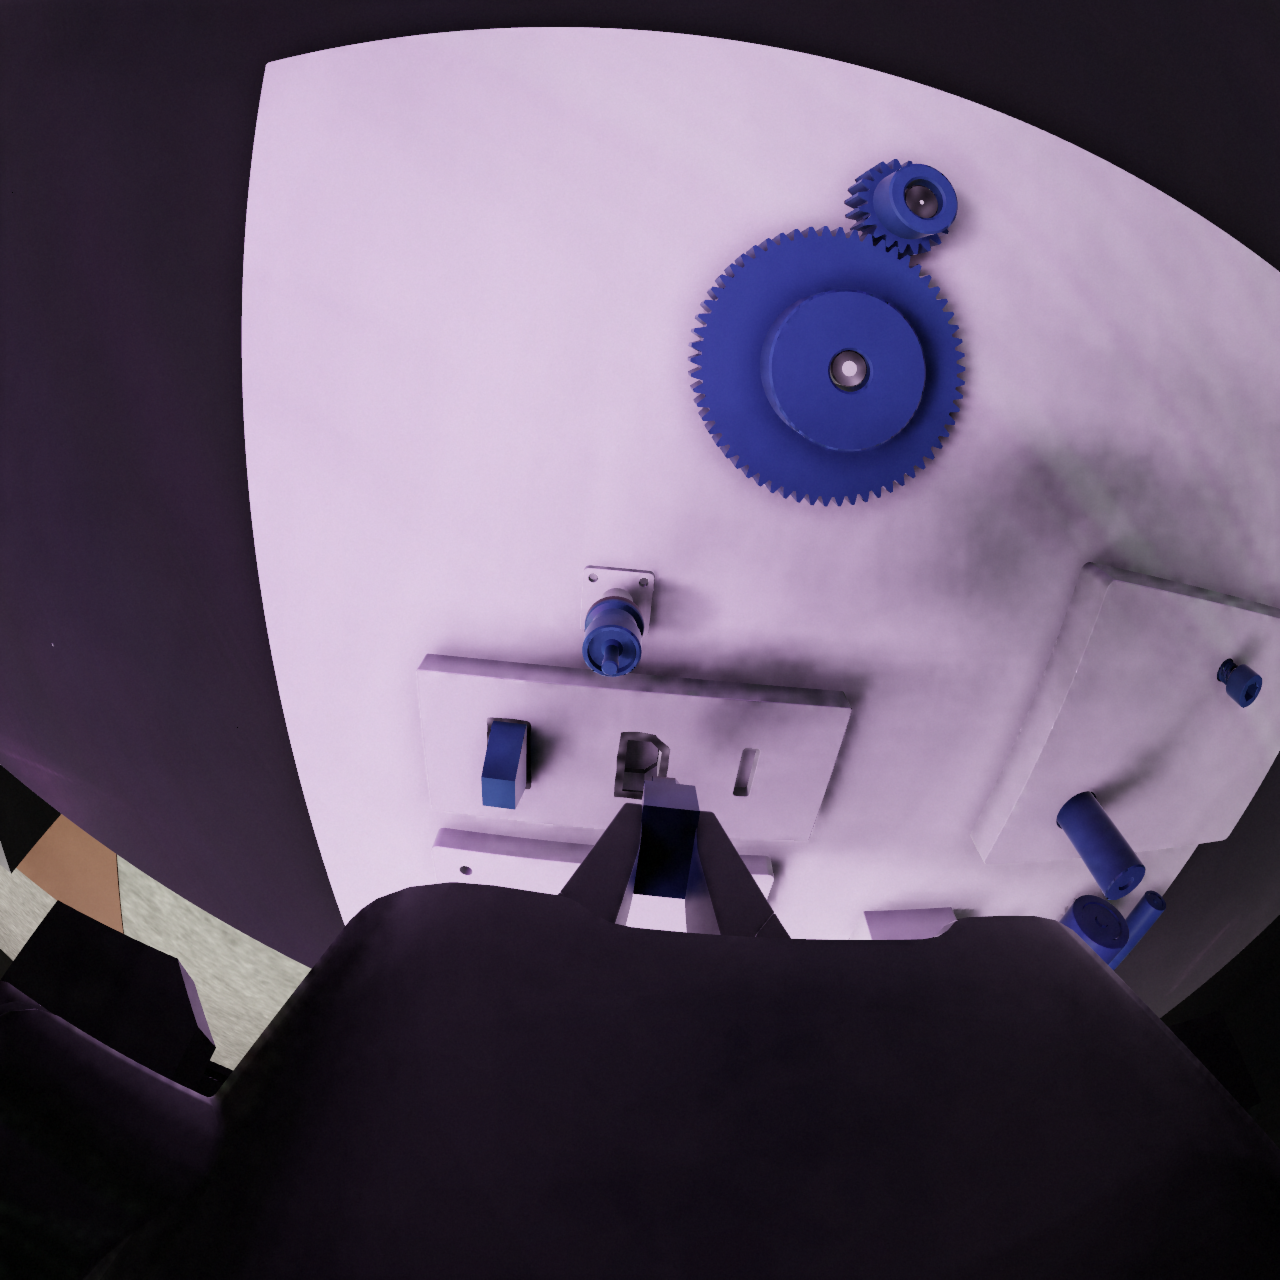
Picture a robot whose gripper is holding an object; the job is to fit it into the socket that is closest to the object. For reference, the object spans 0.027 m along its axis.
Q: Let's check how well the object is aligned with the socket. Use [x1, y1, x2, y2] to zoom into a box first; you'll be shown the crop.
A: [520, 650, 790, 920]
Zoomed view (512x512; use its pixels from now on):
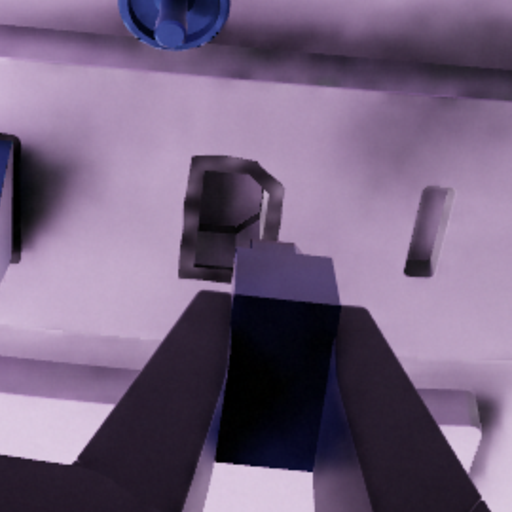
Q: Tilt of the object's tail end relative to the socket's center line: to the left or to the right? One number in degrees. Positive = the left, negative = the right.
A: 0
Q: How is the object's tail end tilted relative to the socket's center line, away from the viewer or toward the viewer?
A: toward
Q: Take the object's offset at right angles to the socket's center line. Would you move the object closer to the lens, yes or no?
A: No
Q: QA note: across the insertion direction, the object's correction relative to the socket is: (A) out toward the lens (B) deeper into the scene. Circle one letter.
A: B
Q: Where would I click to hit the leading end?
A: (272, 300)
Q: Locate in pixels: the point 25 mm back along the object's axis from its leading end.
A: (275, 380)
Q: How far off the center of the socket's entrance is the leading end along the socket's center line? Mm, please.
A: 19 mm
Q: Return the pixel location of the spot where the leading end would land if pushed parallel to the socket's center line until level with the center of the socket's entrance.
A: (270, 213)
